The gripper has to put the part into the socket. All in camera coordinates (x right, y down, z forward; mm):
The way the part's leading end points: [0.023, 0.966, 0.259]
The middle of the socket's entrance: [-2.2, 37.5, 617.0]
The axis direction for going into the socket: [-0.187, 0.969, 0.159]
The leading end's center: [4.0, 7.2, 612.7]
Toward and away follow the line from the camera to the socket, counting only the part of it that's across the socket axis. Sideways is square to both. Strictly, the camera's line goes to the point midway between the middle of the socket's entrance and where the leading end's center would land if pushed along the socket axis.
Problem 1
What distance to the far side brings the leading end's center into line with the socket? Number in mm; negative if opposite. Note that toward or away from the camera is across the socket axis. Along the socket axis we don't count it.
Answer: -1
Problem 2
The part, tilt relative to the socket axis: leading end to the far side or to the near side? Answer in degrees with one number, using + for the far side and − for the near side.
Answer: 6
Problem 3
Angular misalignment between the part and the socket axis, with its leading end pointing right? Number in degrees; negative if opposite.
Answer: 12
